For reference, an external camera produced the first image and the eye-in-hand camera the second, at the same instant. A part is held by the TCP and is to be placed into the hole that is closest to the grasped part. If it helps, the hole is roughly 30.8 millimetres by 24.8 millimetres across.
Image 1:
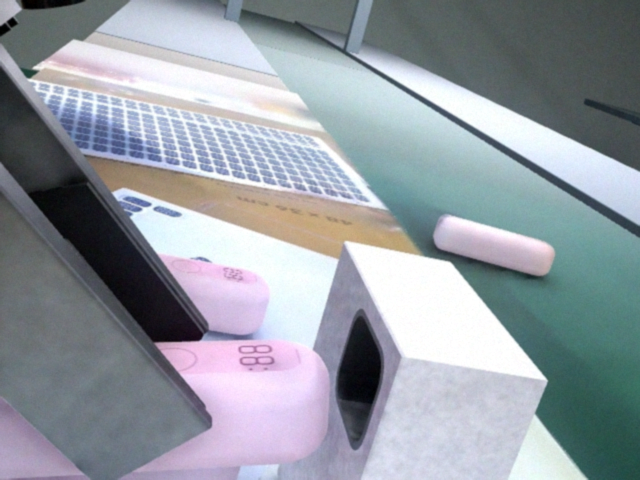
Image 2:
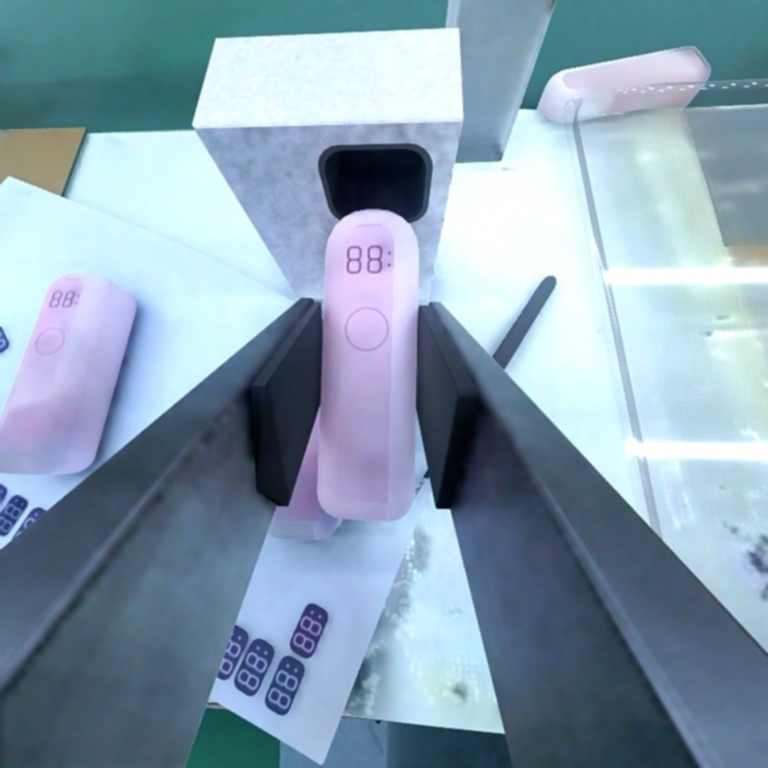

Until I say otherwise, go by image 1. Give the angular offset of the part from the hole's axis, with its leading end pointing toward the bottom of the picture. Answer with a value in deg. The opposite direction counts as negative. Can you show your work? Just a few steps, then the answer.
Leading end at (327, 397)
50 mm back along its center line: (127, 405)
If it were straight, that would be at (130, 367)
The difference has a component of 38.5 px toward the bottom of the picture
At about 4.2 px/mm, that's 38.5 / 4.2 = 9.2 mm
Its tail end leans asin(9.2 / 50) = 11° that way, so its leading end points toward the top of the picture
Final answer: -11
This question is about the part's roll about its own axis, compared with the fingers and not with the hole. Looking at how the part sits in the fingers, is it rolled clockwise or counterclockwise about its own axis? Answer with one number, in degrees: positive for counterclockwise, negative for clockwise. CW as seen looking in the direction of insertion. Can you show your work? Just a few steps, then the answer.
Across its leading end, its midline runs from (325, 429) to (329, 363)
Square in the fingers, that would run from (325, 426) to (330, 366)
So it's rolled about 7° counterclockwise
Final answer: 7
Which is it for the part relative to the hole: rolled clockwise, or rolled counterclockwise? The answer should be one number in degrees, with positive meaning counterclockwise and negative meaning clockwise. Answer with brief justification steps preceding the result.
Across its leading end, its midline runs from (325, 429) to (329, 363)
Matched to the hole, that would run from (325, 428) to (329, 364)
So it's rolled about 2° counterclockwise
Final answer: 2
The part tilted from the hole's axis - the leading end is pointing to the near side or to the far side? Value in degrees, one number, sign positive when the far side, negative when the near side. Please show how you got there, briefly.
If it were straight, the part would be seen about 74° from end-on
It's seen about 81° from end-on
Its tail end leans 81 - 74 = 7° to the far side, so its leading end points to the near side
Final answer: -7
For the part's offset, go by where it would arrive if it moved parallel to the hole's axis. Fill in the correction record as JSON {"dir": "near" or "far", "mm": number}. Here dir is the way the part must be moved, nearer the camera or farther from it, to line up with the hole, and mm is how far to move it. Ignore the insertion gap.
{"dir": "near", "mm": 4.4}
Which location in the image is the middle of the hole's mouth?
(357, 376)
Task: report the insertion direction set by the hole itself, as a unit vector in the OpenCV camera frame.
[0.95, 0.19, 0.23]
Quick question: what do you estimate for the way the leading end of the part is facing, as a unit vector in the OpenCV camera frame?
[0.99, -0.01, 0.16]
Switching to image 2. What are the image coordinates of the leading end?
(375, 223)
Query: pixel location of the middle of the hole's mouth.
(376, 189)
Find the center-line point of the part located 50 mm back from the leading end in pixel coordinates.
(371, 368)
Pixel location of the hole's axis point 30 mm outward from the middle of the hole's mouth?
(372, 270)
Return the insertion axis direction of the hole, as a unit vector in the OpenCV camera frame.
[0.03, -0.97, 0.26]
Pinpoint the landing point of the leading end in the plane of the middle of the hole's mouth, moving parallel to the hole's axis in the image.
(376, 209)
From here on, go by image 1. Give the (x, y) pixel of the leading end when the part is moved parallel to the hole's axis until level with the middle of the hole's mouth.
(348, 400)
